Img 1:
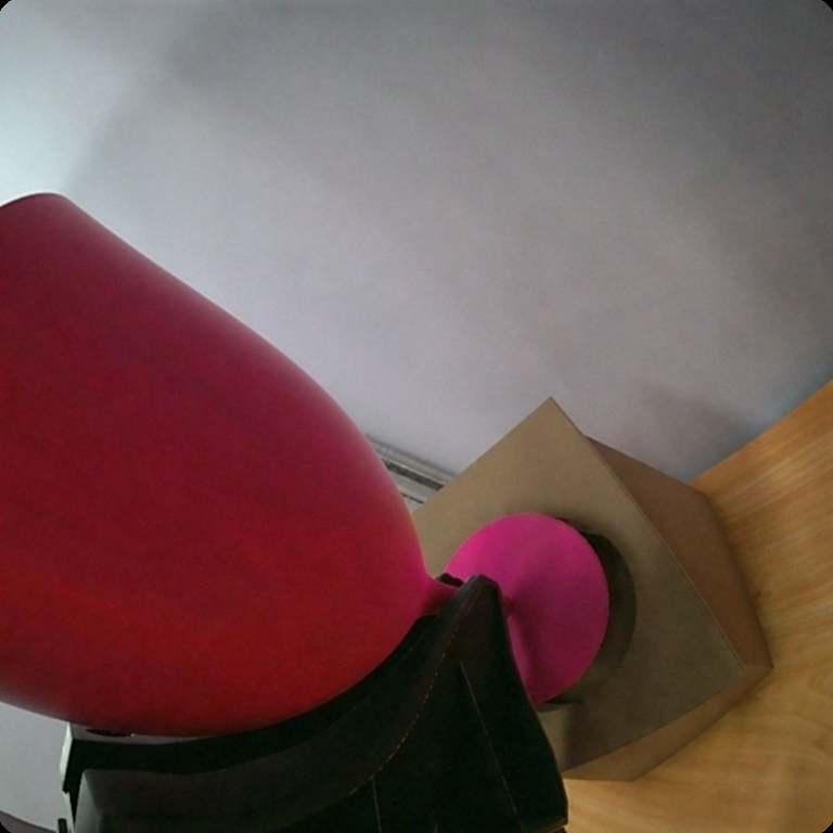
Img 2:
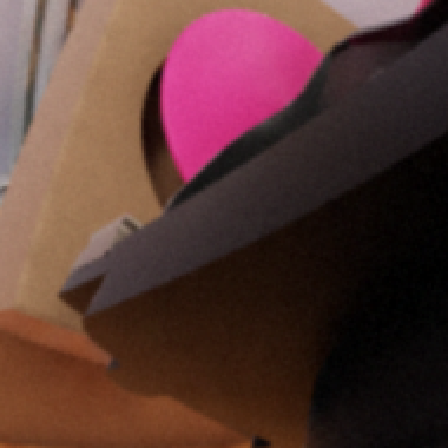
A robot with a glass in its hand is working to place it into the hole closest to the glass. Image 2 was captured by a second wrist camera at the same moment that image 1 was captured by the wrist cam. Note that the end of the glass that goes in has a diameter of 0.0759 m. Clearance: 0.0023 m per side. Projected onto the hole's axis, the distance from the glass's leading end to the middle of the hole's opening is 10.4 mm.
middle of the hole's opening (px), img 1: [536, 613]
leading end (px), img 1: [513, 609]
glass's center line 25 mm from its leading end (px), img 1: [475, 604]
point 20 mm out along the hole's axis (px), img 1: [511, 609]
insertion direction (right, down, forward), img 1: [0.66, 0.45, 0.60]
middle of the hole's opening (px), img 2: [263, 157]
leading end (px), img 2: [278, 129]
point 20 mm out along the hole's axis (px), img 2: [311, 132]
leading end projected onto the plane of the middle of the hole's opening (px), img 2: [254, 142]
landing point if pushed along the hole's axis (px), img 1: [525, 611]
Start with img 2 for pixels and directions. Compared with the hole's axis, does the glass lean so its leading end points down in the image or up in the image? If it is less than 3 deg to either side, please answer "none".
none
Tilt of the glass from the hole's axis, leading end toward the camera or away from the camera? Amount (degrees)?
1 deg away
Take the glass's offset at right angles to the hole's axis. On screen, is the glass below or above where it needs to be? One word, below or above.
above
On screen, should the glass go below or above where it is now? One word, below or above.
below
